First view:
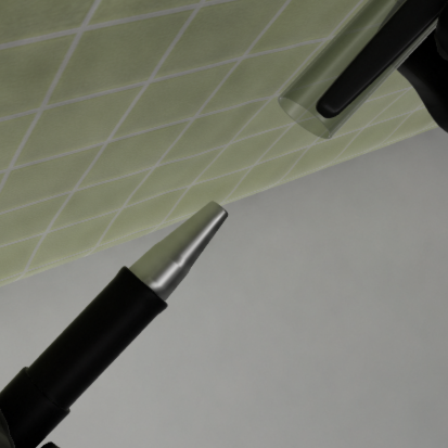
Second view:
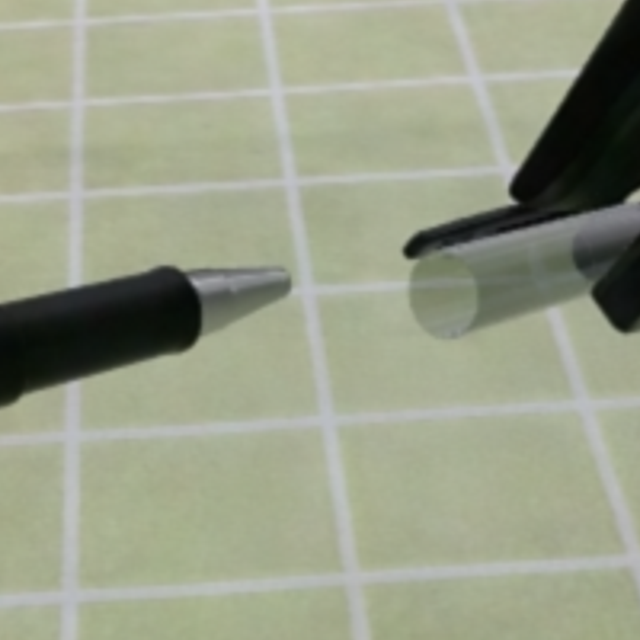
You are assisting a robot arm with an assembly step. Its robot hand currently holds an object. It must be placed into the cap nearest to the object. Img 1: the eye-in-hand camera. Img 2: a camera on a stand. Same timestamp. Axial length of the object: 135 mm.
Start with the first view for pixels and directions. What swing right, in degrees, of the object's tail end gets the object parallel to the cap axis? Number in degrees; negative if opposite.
0
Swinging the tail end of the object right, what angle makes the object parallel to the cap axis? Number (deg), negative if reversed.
0
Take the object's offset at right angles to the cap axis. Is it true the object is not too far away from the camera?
Yes
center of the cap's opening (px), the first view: (303, 117)
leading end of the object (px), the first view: (220, 207)
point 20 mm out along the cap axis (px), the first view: (210, 216)
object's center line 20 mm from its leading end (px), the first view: (124, 307)
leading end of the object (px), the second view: (282, 282)
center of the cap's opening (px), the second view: (443, 295)
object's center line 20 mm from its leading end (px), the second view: (137, 317)
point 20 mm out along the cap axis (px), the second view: (321, 329)
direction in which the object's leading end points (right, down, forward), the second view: [0.73, -0.29, 0.62]
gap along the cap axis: 18.8 mm
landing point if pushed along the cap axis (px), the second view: (397, 253)
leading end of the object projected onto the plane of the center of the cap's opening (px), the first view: (313, 107)
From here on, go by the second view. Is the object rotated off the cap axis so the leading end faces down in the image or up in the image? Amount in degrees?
0 degrees
